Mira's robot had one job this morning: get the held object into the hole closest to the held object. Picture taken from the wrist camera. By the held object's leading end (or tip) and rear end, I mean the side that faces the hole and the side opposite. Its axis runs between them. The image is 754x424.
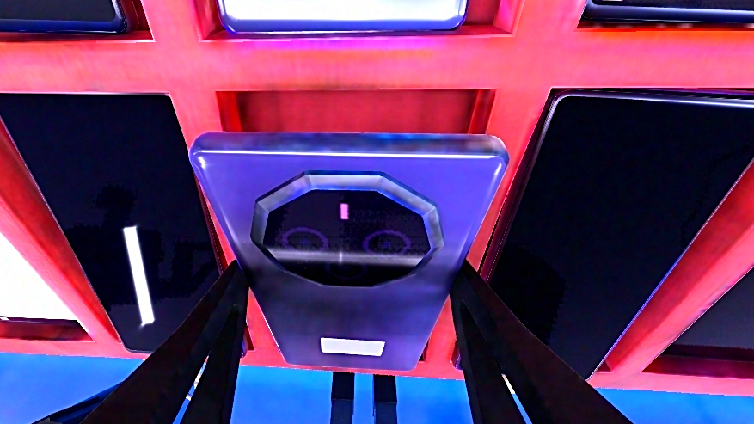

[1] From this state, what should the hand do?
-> Tilt the held object's rear end 11° toward the viewer, pivoting on its leading end. Shift the held object 2.3 mm away from the viewer. Then slide it straight in.
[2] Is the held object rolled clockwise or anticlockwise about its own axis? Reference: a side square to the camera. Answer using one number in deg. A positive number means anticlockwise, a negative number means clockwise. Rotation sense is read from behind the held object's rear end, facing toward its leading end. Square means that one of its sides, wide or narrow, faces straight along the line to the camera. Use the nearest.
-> 2
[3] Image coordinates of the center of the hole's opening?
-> (351, 265)
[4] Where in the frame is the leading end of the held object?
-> (348, 289)
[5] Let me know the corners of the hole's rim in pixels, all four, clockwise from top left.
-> (213, 87), (497, 88), (425, 361), (278, 353)
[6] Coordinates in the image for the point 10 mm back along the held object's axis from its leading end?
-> (347, 312)
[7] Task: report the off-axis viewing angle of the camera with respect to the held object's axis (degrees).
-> 63°
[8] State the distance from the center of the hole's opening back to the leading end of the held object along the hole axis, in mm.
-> 15.9 mm
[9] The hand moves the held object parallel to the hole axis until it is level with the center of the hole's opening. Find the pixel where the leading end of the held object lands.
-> (349, 261)
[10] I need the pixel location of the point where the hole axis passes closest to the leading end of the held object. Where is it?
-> (349, 293)
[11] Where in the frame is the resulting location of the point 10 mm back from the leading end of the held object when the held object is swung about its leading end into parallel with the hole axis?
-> (347, 310)
